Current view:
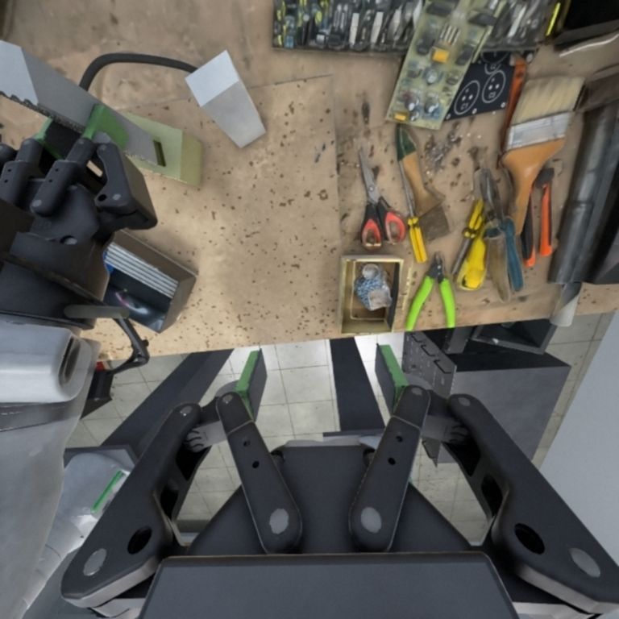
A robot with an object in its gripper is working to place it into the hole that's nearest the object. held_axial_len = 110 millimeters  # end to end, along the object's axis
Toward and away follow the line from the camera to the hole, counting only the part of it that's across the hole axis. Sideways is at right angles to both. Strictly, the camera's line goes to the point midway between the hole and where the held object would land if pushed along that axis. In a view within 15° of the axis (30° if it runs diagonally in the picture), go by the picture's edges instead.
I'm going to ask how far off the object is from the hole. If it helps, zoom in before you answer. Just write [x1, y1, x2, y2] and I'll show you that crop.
[0, 10, 270, 280]
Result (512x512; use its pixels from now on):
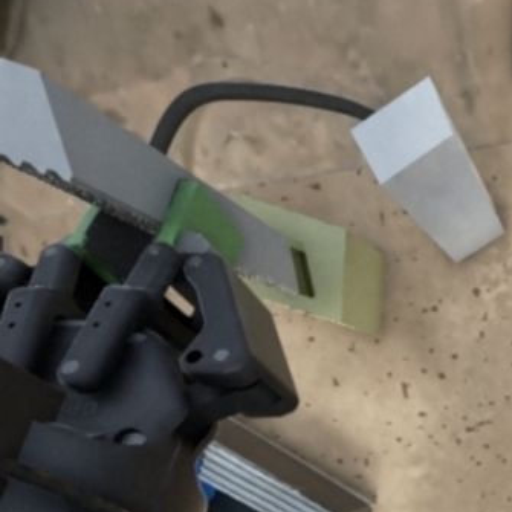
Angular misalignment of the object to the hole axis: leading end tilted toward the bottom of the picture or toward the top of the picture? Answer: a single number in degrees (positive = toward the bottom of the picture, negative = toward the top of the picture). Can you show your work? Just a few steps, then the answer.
Leading end at (268, 259)
50 mm back along its center line: (186, 213)
If it were straight, that would be at (187, 223)
The difference has a component of 9.0 px toward the top of the picture
At about 2.5 px/mm, that's 9.0 / 2.5 = 3.6 mm
Its back end leans asin(3.6 / 50) = 4° that way, so its leading end points toward the bottom of the picture
Final answer: 4
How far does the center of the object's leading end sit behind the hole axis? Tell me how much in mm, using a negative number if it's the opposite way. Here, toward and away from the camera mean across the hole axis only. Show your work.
Leading end at (268, 259), hole at (284, 263)
Gap along the axis ≈ 19.5 mm
Pushed straight in, it lands at (292, 270)
Its miss has a component of 8.2 px toward the viewer
Scale that way ≈ 1.79 px/mm
Offset = 8.2 / 1.79 = 4.6 mm
Final answer: -4.6
